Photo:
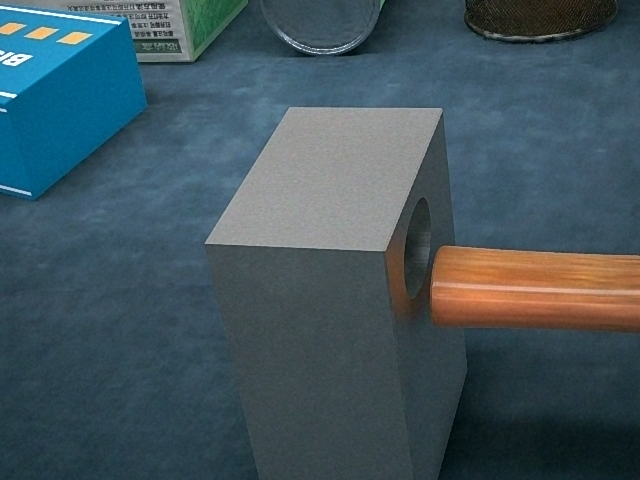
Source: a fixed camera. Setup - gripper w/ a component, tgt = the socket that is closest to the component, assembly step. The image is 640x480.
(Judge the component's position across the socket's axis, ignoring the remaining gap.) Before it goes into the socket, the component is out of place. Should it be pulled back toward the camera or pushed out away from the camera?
Pulled back
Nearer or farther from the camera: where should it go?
nearer
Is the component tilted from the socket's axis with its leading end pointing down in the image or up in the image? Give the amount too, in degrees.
1 deg down
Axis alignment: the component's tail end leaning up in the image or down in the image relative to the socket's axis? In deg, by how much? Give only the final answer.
1 deg up
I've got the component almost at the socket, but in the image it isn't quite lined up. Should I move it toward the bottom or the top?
top
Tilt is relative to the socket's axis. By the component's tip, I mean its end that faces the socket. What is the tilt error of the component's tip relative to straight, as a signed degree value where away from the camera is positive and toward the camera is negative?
-5°
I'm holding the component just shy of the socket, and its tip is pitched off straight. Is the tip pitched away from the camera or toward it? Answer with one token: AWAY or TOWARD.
TOWARD
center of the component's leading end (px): (435, 286)
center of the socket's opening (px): (417, 247)
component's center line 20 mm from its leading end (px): (504, 288)
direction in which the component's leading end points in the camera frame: [-0.98, -0.03, 0.21]
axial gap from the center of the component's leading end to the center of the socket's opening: 3.6 mm
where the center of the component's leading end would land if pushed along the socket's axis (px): (423, 285)
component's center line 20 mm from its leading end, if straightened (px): (503, 289)
